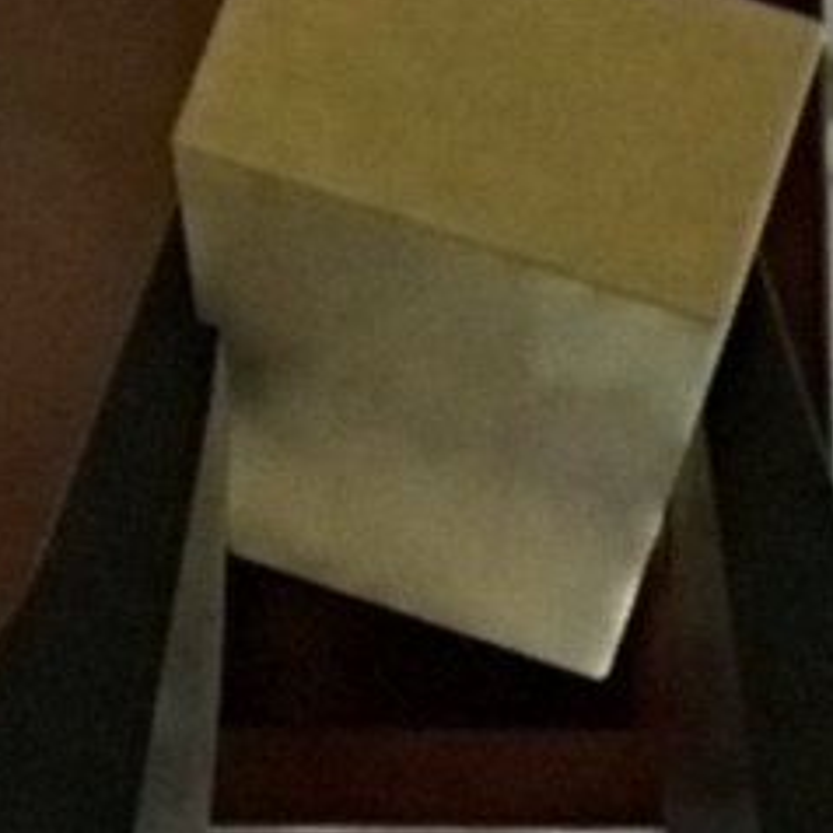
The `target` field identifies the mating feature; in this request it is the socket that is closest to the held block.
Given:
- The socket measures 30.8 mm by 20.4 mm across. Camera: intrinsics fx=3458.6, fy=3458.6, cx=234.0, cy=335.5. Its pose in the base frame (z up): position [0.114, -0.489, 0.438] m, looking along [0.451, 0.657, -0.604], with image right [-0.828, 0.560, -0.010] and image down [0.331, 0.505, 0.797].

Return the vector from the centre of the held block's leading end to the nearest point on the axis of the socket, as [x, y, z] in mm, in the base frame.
[2.1, 0.6, 2.9]

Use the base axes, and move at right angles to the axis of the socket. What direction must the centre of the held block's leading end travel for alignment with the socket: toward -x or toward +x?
+x

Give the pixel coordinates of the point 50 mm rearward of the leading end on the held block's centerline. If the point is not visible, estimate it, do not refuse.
[479, 260]

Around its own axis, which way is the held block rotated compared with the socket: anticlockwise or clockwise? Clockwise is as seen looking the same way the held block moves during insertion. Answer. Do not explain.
Clockwise

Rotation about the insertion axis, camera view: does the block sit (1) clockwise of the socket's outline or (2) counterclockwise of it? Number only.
1

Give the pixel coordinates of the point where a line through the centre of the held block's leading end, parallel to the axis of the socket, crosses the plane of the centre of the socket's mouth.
[449, 519]

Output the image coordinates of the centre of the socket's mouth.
[427, 570]

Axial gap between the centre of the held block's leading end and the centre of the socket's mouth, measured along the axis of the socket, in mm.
Hard to tell when looking along the axis: roughly 0 to 24 mm. A side view would help.

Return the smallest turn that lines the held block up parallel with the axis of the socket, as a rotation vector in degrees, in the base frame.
[-7, 5, 0]

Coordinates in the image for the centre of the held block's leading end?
[451, 511]

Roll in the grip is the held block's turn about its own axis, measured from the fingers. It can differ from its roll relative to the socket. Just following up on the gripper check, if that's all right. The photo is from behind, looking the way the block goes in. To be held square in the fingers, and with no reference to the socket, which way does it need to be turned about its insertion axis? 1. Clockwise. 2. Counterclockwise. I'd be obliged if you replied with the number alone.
2

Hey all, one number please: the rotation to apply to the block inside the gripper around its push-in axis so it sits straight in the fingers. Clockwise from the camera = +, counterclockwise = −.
-17°

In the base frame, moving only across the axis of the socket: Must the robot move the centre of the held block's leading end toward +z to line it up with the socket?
Yes

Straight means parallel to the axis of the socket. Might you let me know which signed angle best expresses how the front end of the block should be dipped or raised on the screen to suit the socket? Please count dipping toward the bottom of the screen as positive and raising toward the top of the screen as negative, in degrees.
-9°

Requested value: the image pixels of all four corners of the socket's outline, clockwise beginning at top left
[191, 414], [663, 414], [668, 729], [188, 727]

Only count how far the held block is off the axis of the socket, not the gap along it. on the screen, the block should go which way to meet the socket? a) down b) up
a
